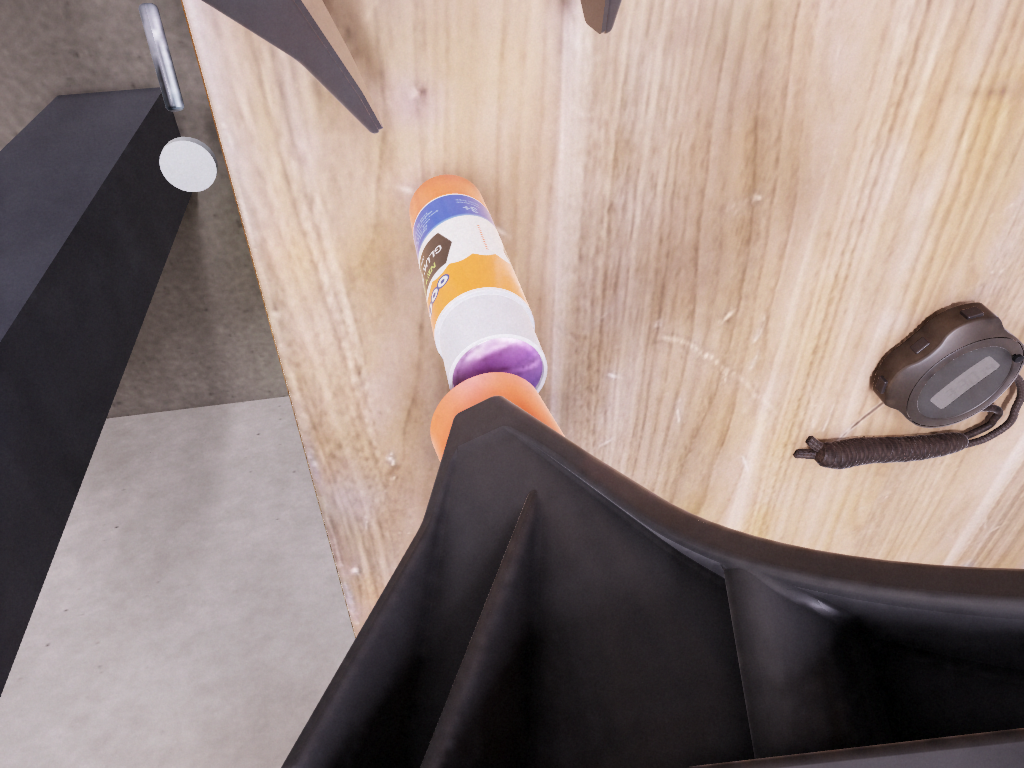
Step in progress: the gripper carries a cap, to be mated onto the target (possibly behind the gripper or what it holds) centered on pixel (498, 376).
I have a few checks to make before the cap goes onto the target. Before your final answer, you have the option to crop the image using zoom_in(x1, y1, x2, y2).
zoom_in(390, 300, 610, 520)
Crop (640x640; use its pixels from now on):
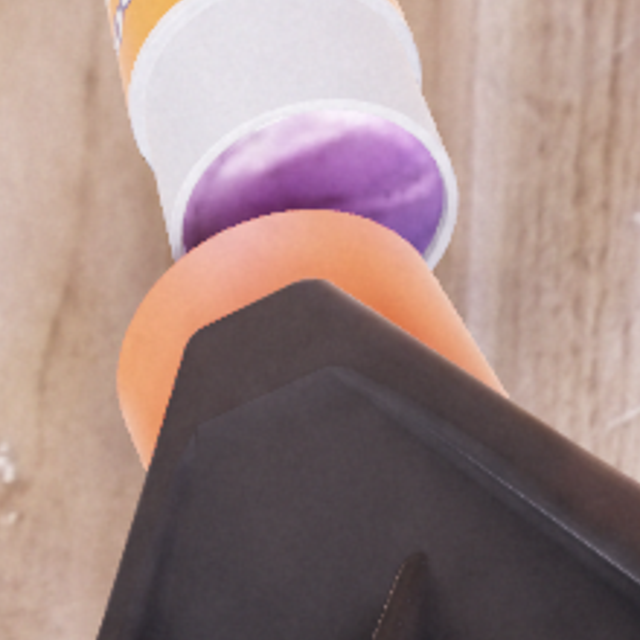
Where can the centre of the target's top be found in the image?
(316, 223)
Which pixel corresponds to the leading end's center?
(283, 355)
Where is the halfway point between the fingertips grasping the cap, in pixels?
(383, 399)
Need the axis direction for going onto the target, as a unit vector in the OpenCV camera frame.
[-0.20, -0.61, 0.77]
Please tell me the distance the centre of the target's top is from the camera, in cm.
16.8 cm
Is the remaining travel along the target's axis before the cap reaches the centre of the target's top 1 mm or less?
No
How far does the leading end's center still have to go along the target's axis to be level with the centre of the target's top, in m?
0.0119 m
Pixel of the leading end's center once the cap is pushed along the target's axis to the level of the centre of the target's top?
(258, 263)
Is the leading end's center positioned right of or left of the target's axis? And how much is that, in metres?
Left, 0.0056 m
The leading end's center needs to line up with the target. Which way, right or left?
Right
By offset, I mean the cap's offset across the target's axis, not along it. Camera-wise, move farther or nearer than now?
Nearer
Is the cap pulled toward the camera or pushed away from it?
pushed
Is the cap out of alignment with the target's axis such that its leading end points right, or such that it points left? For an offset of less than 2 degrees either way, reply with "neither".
Left
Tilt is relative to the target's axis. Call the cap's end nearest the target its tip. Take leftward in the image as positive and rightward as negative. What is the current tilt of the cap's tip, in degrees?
8°
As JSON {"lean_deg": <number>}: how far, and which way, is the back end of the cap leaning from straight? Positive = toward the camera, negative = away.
{"lean_deg": 4}
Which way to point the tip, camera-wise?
Toward the camera.
